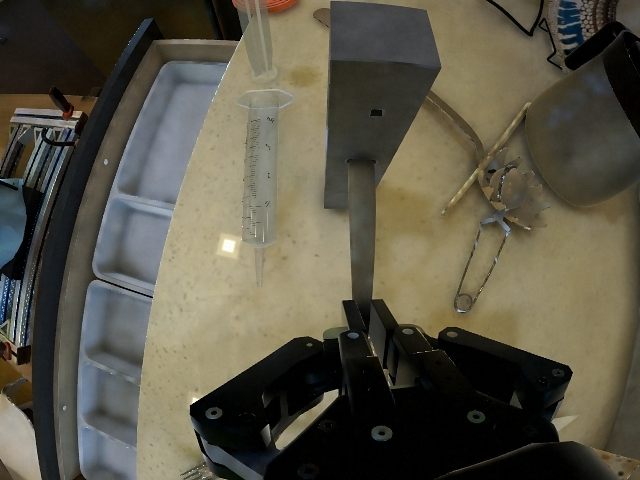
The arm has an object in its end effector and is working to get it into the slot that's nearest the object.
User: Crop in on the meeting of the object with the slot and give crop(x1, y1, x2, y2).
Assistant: crop(290, 130, 400, 240)
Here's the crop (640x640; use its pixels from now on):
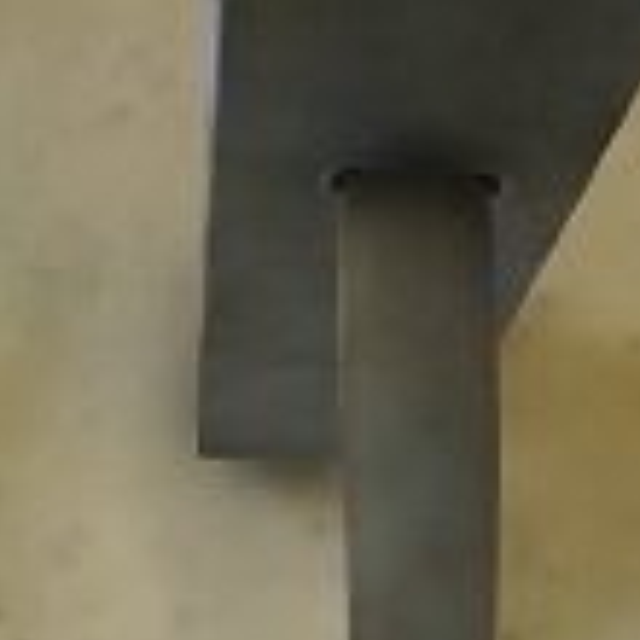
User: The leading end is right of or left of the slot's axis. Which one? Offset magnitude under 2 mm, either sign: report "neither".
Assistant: neither
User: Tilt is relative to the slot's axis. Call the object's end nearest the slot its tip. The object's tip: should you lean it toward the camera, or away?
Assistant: away
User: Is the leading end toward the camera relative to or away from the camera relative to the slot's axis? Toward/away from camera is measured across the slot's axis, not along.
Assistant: Toward
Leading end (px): (414, 170)
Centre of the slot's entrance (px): (416, 184)
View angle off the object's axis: 76°
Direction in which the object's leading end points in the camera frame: [0.00, -1.00, -0.01]
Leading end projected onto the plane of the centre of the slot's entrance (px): (414, 167)
